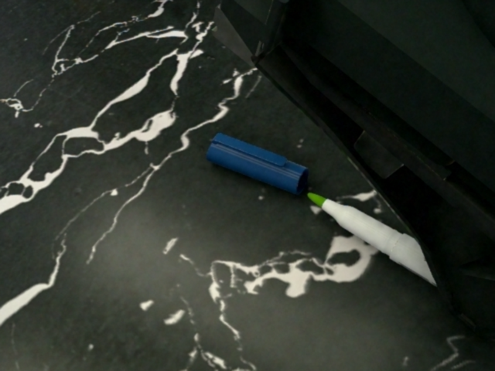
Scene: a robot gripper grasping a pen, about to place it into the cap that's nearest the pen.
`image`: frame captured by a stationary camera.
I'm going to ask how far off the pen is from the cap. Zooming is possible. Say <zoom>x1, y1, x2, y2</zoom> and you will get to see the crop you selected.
<zoom>270, 150, 400, 280</zoom>
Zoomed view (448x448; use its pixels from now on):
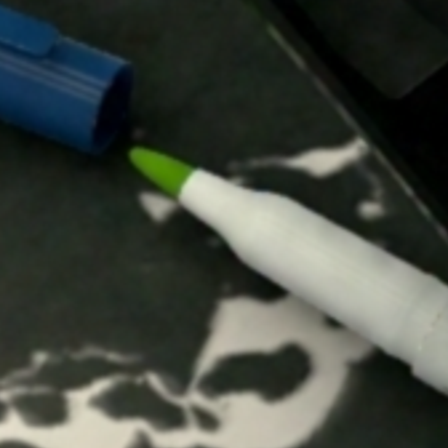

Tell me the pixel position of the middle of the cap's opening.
(112, 109)

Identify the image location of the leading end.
(130, 151)

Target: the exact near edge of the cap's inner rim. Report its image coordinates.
(101, 104)

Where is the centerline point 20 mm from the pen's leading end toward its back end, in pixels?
(290, 244)

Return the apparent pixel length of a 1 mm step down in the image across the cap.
9.1

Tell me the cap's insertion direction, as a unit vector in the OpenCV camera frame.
[-0.86, -0.35, 0.38]

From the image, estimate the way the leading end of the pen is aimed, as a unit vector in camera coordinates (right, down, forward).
[-0.76, -0.47, 0.45]

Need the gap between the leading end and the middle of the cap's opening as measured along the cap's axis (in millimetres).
4.5

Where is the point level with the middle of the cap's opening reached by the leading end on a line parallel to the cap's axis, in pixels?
(93, 137)

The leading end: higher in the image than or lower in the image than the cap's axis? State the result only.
Lower

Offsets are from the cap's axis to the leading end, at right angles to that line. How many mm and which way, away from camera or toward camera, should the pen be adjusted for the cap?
2.9 mm away from the camera.

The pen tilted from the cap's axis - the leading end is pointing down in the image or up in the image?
Up

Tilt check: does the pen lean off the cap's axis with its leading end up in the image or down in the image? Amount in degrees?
8 deg up

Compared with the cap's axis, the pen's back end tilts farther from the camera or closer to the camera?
Closer

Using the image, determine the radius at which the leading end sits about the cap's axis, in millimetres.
4.7
